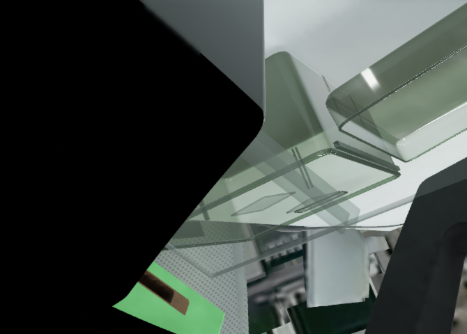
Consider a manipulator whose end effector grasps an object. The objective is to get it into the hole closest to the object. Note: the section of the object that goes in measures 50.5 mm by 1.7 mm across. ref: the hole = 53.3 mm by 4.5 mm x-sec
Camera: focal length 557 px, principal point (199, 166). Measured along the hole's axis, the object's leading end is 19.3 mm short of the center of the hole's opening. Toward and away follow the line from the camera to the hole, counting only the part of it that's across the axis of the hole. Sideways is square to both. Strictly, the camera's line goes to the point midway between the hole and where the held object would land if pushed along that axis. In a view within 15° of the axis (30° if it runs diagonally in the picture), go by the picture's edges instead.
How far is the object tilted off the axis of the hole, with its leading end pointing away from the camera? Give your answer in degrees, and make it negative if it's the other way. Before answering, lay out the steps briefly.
Leading end at (140, 227)
50 mm back along its center line: (249, 158)
If it were straight, that would be at (270, 145)
The difference has a component of 22.8 px nearer to the camera
At about 2.84 px/mm, that's 22.8 / 2.84 = 8.0 mm
Its back end leans asin(8.0 / 50) = 9° that way, so its leading end points further from the camera
So: 9
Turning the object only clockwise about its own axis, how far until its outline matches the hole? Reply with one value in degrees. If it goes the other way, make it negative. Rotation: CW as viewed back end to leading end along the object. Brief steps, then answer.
Across its leading end, its midline runs from (63, 173) to (212, 277)
Matched to the hole, that would run from (62, 173) to (212, 276)
So it's rolled about 0°
So: 0
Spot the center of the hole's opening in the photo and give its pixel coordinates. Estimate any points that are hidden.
(104, 249)
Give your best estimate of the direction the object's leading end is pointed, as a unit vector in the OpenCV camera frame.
[-0.52, 0.36, 0.78]
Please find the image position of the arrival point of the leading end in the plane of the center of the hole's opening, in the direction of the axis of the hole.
(104, 250)
